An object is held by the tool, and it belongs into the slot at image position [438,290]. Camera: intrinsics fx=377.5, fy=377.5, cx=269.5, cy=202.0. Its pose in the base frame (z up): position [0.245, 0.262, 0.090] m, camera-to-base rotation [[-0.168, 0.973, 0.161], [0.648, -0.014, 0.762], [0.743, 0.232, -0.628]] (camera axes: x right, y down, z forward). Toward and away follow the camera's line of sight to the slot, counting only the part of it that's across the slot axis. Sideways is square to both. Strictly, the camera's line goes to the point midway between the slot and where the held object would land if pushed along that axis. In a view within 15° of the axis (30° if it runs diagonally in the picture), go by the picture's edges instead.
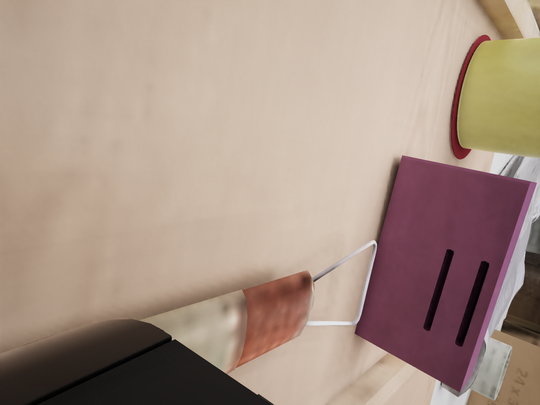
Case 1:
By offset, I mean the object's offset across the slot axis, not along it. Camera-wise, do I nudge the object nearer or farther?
nearer
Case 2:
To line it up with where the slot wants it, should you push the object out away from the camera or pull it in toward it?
Pull in
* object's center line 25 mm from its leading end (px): (339, 293)
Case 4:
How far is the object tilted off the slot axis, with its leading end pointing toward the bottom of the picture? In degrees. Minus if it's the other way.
-1
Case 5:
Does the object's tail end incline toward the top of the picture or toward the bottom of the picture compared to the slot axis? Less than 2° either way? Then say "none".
none
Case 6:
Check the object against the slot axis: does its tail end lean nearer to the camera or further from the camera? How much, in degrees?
3° further
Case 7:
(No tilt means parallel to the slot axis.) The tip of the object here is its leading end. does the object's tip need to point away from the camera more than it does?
yes
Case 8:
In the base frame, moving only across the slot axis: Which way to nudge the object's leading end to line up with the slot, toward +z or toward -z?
+z
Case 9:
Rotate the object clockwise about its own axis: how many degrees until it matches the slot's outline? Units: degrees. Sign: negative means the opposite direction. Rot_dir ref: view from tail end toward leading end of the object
1
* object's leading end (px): (367, 281)
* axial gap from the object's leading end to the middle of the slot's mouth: 34.5 mm
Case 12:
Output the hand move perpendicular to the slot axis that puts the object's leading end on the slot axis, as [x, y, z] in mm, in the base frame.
[2.4, 0.0, 23.2]
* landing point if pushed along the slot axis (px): (396, 270)
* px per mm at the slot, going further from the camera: 1.9
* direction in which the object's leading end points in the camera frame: [0.67, -0.05, 0.74]
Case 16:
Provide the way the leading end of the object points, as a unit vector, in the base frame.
[-0.05, 1.00, 0.03]
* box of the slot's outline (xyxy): [422, 248, 454, 332]
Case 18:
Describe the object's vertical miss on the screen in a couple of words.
Too far up
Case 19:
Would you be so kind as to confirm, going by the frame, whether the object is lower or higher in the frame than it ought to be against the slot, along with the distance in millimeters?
Higher, 18.3 mm
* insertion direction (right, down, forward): [0.65, -0.01, 0.76]
